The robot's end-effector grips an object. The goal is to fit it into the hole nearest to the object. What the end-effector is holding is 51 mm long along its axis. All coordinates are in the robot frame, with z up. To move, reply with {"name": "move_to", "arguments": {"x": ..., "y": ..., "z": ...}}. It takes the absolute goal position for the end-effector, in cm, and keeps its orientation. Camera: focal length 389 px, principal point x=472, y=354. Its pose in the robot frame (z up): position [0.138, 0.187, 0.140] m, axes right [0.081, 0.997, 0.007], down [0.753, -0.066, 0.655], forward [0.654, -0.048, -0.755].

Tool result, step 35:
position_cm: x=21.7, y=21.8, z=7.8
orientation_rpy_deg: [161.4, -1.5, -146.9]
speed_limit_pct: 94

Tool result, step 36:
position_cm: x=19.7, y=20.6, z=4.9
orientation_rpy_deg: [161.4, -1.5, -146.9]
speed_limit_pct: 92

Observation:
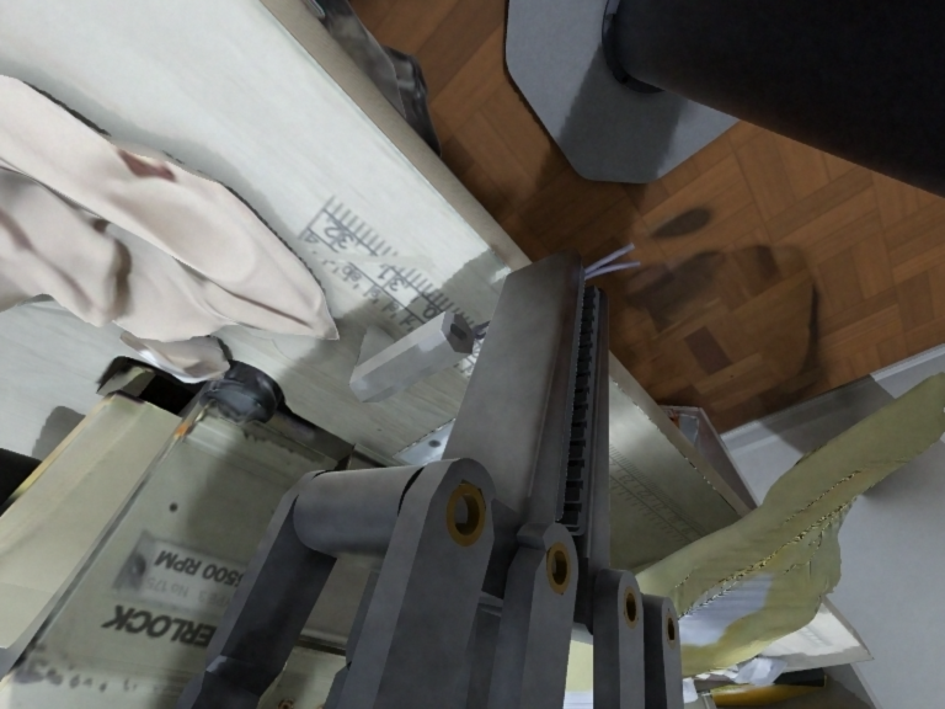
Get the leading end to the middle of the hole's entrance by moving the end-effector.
{"name": "move_to", "arguments": {"x": 19.7, "y": 20.1, "z": 4.7}}
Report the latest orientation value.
[161.4, -1.5, -146.9]
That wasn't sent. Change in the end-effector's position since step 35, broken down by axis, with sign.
x=-2.0, y=-1.2, z=-2.9
